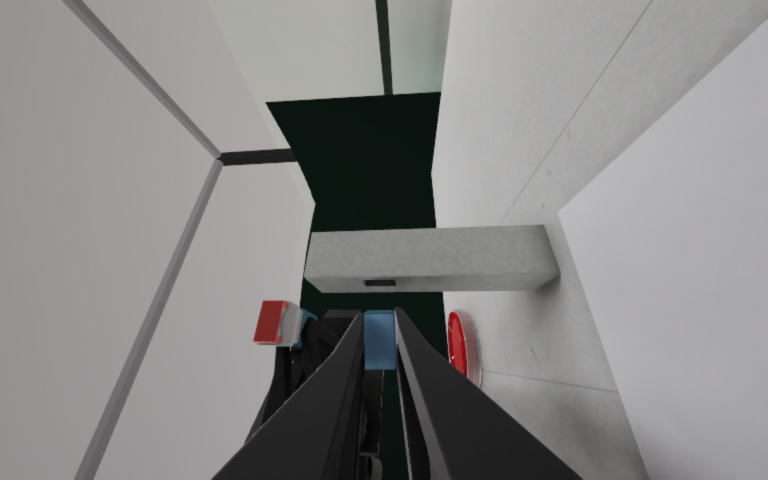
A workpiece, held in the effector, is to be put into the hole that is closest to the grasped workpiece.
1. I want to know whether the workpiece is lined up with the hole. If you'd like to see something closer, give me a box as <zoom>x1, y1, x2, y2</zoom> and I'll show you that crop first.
<zoom>310, 260, 470, 420</zoom>
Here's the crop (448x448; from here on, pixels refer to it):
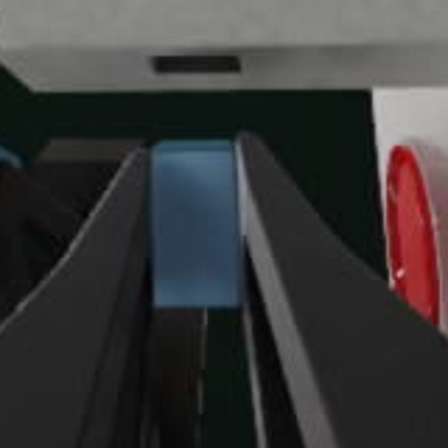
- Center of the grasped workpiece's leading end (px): (193, 142)
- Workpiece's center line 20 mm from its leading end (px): (196, 276)
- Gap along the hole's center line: 13.2 mm
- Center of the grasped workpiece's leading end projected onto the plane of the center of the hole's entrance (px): (195, 64)

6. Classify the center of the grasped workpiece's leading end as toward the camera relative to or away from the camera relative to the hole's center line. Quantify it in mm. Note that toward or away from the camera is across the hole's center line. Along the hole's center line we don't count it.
Toward, 0.3 mm

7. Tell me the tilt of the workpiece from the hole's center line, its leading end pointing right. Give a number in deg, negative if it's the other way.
-3.0

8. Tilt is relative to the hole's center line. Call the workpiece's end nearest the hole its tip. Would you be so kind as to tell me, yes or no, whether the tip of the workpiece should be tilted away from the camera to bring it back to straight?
Yes

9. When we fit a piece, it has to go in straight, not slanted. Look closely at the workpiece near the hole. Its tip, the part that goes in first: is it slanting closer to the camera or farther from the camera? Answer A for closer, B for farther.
A

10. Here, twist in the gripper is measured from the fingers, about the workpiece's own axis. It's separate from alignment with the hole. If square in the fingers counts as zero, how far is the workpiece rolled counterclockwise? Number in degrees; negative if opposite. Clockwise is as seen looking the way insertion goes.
6.3
